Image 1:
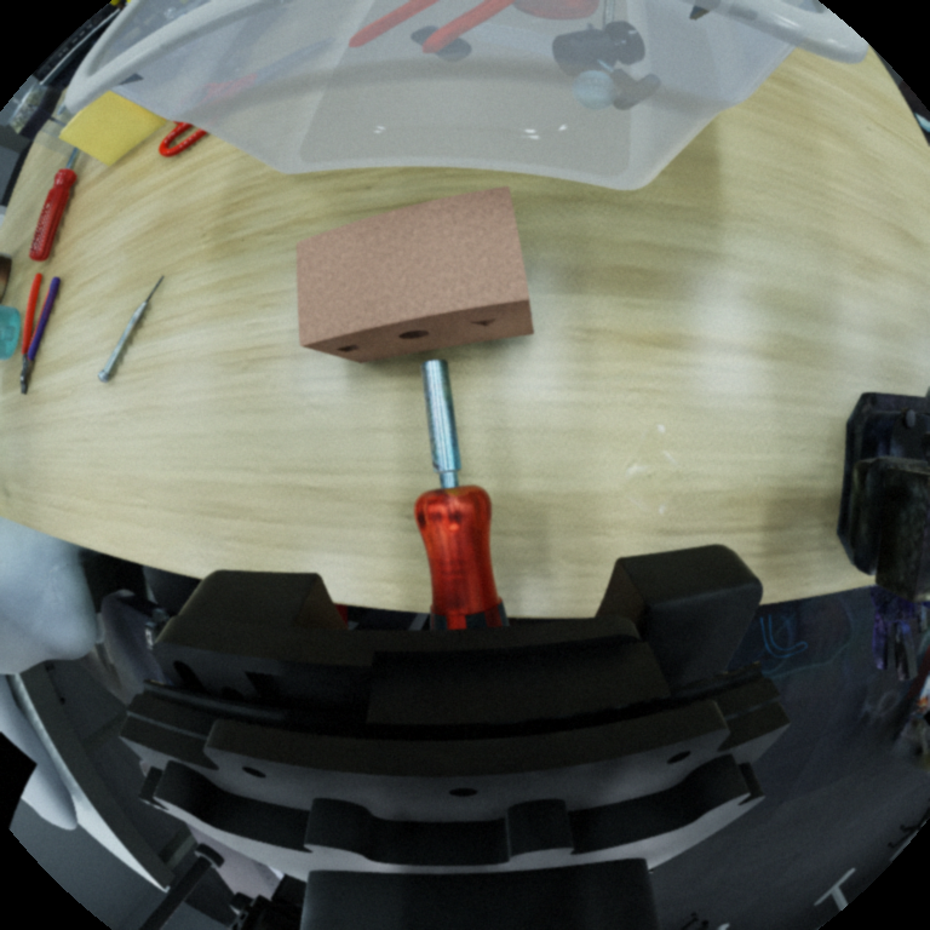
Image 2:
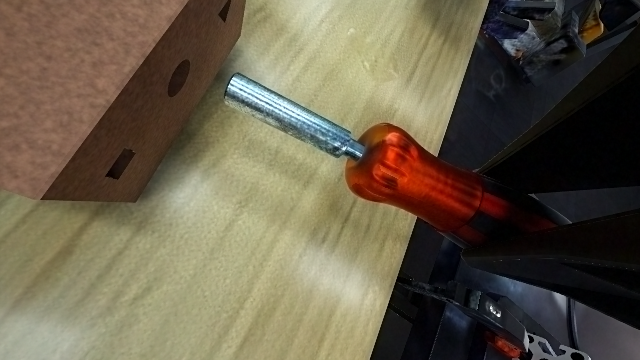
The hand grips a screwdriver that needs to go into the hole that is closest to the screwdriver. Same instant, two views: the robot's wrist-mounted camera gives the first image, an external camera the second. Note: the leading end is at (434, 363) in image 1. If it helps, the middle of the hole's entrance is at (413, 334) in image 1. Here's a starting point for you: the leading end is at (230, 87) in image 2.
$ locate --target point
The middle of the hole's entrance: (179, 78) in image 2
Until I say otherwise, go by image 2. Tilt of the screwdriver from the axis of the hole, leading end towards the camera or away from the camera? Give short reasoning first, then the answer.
If it were straight, the screwdriver would be seen about 82° from end-on
It's seen about 77° from end-on
Its rear end leans 82 - 77 = 5° towards the camera, so its leading end points away from the camera
So: away

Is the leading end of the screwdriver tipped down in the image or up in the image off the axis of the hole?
down

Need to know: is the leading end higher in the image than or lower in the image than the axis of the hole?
higher

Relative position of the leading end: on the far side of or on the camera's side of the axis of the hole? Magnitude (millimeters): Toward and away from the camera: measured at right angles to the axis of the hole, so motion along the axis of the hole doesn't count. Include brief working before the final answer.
Image 2: leading end at (230, 87), hole at (179, 78)
Image 1: leading end at (434, 363), hole at (413, 334)
Let g be the gap along the axis, d the offset away from image 2's camera, and s the offset downward in image 2
s ≈ -5.2 mm
In image 2 it looks 12.3 mm out along the axis: 0.96 g + 0.29 d + 0.01 s = 12.3
In image 1 it looks 6.3 mm across the axis (right is positive): 0.64 d - 0.77 s = 6.3
Solving: g = 11.8 mm, d = 3.6 mm
So: 3.6 mm to the far side
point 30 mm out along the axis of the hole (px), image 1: (422, 413)
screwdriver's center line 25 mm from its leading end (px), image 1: (442, 429)
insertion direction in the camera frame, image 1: [-0.12, -0.99, -0.08]
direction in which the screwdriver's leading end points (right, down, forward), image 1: [-0.13, -0.99, 0.03]
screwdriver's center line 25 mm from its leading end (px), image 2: (304, 125)
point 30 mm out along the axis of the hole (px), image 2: (276, 133)
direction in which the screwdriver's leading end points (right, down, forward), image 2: [-0.88, -0.40, -0.24]
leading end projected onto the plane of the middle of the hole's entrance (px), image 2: (191, 64)
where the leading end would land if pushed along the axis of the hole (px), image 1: (430, 332)
